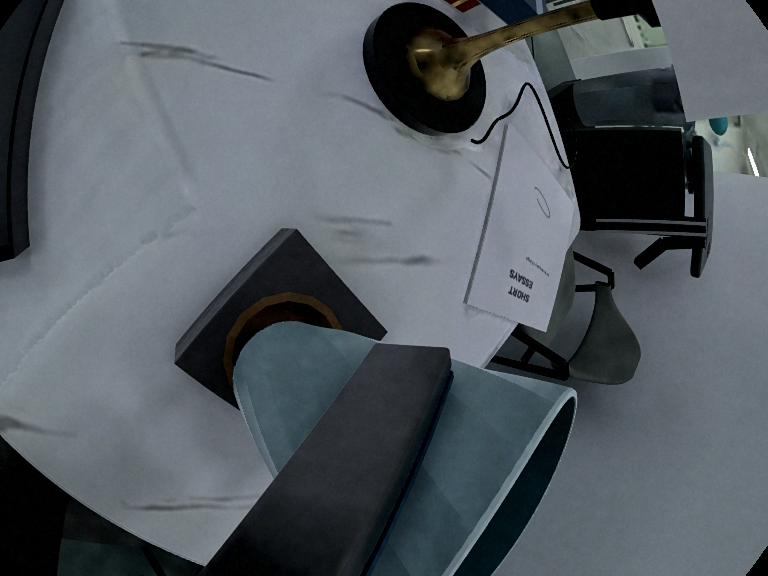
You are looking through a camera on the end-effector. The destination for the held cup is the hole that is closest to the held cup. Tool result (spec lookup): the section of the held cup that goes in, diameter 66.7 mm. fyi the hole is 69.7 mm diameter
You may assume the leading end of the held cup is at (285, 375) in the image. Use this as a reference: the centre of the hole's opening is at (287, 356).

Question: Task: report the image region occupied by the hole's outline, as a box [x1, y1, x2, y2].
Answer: [231, 300, 337, 404]
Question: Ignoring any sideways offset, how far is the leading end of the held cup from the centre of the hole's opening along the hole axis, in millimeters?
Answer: 30.1 mm
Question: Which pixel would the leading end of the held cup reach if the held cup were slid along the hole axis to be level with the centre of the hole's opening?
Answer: (270, 354)
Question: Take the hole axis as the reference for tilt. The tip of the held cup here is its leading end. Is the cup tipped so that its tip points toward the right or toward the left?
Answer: Its tip points toward the left.
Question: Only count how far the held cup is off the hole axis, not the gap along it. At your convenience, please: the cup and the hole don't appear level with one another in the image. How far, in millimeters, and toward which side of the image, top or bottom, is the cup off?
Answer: Toward the top, 3.5 mm
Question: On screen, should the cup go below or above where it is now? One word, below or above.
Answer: below
